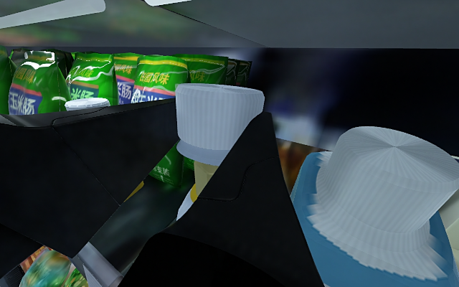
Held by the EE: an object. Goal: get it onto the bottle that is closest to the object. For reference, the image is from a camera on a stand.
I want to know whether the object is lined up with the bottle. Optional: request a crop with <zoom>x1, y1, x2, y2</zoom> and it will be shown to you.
<zoom>140, 40, 330, 230</zoom>
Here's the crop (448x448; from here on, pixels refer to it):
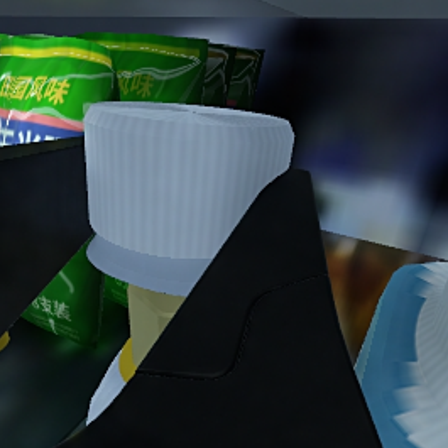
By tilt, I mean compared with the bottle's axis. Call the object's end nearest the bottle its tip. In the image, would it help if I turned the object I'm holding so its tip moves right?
Yes
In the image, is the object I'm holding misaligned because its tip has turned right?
No
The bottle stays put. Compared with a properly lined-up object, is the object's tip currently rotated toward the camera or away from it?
The tip is rotated 3° toward the camera.
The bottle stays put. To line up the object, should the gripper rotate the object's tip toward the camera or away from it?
Rotate the tip 3° away from the camera.
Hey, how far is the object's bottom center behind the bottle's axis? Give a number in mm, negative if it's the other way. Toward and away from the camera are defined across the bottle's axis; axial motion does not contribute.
-5
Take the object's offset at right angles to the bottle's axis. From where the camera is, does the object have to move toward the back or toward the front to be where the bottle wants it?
back
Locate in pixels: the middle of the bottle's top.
[195, 278]
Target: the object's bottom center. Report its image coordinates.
[184, 246]
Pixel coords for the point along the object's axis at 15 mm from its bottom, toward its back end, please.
[188, 175]
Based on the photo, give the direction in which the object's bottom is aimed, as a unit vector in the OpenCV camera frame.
[-0.09, 0.91, 0.41]
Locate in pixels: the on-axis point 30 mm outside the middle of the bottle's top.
[198, 150]
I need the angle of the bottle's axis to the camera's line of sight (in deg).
56
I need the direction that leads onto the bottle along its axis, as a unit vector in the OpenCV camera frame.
[-0.04, 0.88, 0.47]
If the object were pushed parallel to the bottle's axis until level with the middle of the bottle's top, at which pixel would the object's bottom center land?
[183, 290]
